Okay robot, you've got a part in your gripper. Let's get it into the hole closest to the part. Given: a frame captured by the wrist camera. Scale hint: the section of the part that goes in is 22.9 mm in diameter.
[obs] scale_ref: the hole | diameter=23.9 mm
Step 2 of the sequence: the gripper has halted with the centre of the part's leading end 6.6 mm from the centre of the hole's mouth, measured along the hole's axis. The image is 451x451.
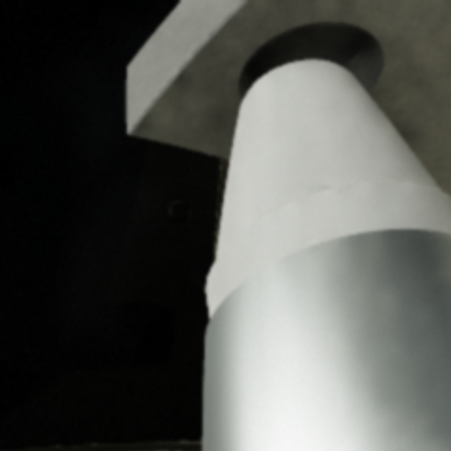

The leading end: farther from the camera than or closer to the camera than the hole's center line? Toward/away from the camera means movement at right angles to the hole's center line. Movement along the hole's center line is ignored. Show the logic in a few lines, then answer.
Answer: Leading end at (297, 91), hole at (311, 74)
Gap along the axis ≈ 6.6 mm
Pushed straight in, it lands at (292, 68)
Its miss has a component of 11.6 px closer to the camera
Scale that way ≈ 4.04 px/mm
Offset = 11.6 / 4.04 = 2.9 mm
=> Closer
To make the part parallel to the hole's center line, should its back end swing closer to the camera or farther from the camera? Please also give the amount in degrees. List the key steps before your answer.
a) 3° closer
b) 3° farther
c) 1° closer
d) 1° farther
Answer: Leading end at (297, 91)
50 mm back along its center line: (357, 345)
If it were straight, that would be at (355, 337)
The difference has a component of 8.9 px farther from the camera
At about 3.27 px/mm, that's 8.9 / 3.27 = 2.7 mm
Its back end leans asin(2.7 / 50) = 3° that way, so its leading end points closer to the camera
=> a
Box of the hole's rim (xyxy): [238, 22, 383, 122]
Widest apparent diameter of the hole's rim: 150 px
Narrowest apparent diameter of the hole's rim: 94 px
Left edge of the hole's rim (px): (239, 96)
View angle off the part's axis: 45°
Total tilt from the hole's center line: 3°
